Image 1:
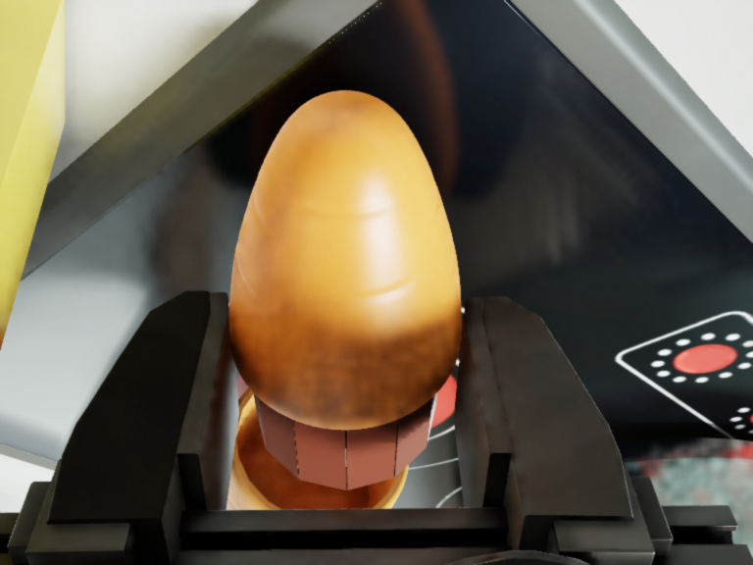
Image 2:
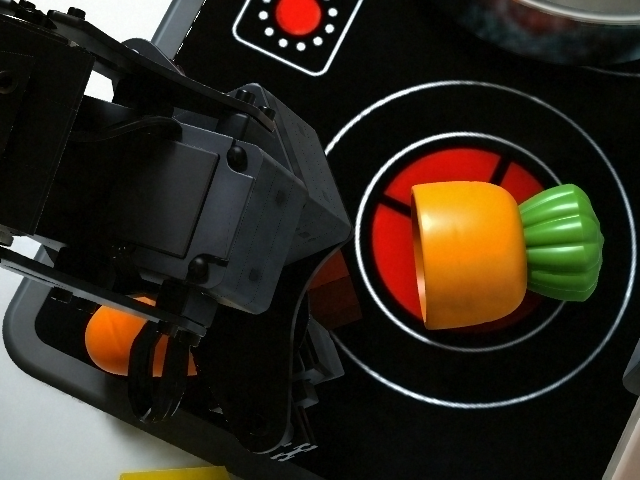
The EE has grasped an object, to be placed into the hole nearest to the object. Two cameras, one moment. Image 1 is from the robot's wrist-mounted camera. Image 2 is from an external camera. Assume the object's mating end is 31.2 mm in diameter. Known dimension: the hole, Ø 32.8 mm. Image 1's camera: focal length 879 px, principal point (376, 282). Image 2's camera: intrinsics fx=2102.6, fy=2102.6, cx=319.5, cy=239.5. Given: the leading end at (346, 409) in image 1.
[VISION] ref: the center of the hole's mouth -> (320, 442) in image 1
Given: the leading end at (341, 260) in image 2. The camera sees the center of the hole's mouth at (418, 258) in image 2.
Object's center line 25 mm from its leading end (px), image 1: (346, 324)
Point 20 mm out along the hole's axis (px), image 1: (344, 389)
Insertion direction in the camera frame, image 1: [-0.27, 0.61, 0.74]
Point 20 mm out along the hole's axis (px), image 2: (341, 265)
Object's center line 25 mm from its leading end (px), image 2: (248, 293)
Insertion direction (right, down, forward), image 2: [0.99, -0.10, 0.01]
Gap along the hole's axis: 20.0 mm
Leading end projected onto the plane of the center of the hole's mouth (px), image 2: (419, 252)
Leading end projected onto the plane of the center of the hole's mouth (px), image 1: (321, 460)

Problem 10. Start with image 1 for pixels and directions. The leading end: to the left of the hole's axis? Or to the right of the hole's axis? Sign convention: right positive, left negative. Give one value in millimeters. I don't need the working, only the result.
1.8

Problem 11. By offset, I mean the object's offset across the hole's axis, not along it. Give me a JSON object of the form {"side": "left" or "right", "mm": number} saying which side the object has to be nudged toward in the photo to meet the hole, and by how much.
{"side": "left", "mm": 1.8}

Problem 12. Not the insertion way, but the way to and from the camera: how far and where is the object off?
3.6 mm too close to the camera

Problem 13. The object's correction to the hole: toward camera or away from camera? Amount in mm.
Away from camera, 3.6 mm.

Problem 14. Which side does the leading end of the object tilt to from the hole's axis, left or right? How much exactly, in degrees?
13° right

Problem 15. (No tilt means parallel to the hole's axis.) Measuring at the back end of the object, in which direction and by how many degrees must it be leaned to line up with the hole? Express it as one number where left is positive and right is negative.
-13°

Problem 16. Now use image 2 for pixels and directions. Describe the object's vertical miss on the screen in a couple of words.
Too far up

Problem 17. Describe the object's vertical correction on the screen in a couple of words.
Move it down
